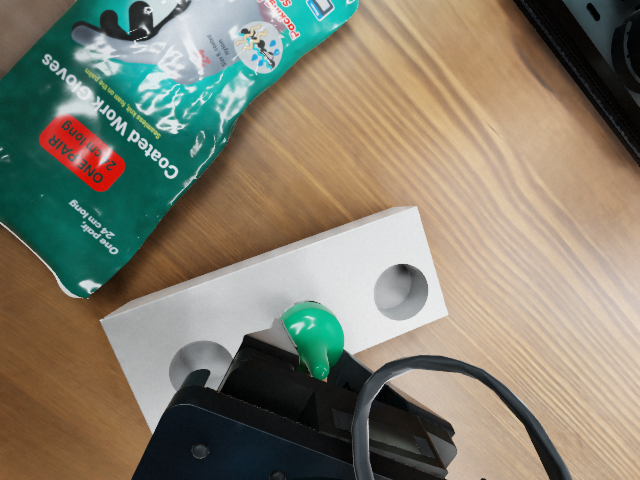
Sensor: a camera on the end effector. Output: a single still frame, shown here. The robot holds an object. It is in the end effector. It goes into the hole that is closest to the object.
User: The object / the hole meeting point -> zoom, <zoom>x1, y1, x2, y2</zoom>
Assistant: <zoom>250, 240, 420, 410</zoom>
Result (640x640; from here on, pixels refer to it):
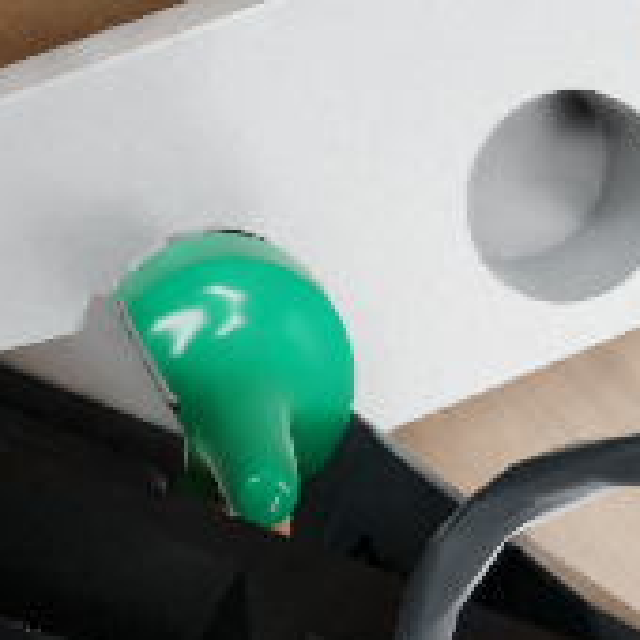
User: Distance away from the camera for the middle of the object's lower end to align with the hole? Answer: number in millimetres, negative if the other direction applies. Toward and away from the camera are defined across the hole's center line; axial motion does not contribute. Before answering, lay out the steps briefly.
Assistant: Leading end at x=217, y=356, hole at x=211, y=339
Gap along the axis ≈ 22.6 mm
Pushed straight in, it lands at x=203, y=307
Its miss has a component of 32.1 px closer to the camera
Scale that way ≈ 5.24 px/mm
Offset = 32.1 / 5.24 = 6.1 mm
Final answer: 6.1
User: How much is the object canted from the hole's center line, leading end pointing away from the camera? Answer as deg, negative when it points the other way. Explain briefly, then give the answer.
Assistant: Leading end at x=217, y=356
30 mm back along its center line: x=244, y=437
If it were straight, that would be at x=243, y=443
The difference has a component of 4.6 px closer to the camera
At about 6.88 px/mm, that's 4.6 / 6.88 = 0.7 mm
Its tail end leans asin(0.7 / 30) = 1° that way, so its leading end points farther from the camera
Final answer: 1
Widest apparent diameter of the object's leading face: 255 px
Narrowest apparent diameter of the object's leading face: 238 px
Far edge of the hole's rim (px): x=241, y=442
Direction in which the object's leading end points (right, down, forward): [-0.16, -0.06, 0.98]
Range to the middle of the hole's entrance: 21.8 cm
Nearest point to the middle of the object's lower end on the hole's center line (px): x=226, y=391
